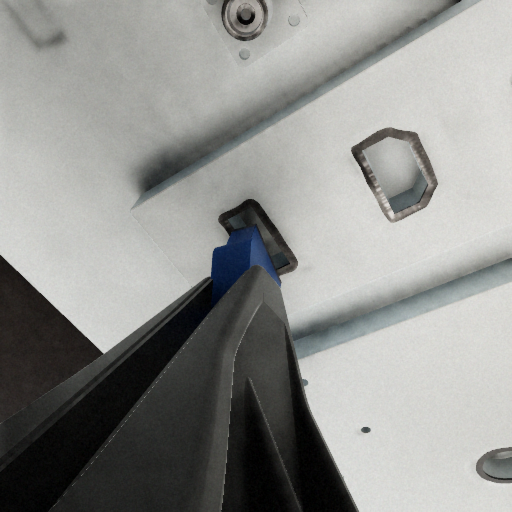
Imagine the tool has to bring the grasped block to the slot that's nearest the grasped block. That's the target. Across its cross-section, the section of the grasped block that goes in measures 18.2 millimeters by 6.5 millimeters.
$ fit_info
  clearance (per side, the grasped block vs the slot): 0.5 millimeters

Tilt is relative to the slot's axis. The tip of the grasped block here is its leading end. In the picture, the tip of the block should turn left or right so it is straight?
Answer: left

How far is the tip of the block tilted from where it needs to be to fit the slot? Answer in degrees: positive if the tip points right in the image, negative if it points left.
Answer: +4°

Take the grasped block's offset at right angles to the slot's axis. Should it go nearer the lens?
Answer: Yes

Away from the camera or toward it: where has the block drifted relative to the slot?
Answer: Away from it

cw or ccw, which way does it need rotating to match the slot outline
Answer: ccw
